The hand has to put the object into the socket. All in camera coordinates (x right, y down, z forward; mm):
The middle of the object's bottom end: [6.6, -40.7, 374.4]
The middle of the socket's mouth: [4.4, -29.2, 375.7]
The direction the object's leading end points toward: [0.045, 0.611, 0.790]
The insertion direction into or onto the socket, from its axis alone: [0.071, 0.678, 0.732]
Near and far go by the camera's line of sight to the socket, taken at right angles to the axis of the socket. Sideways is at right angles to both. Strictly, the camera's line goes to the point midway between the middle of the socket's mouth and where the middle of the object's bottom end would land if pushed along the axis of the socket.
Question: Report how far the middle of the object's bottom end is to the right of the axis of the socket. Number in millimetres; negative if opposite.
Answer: +3.1
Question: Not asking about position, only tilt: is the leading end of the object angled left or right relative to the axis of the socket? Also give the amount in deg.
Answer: left, 1 degree
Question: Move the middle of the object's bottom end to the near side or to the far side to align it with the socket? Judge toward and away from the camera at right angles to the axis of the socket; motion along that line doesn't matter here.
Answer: near side
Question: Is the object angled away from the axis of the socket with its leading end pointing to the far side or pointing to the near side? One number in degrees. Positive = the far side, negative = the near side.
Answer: +5
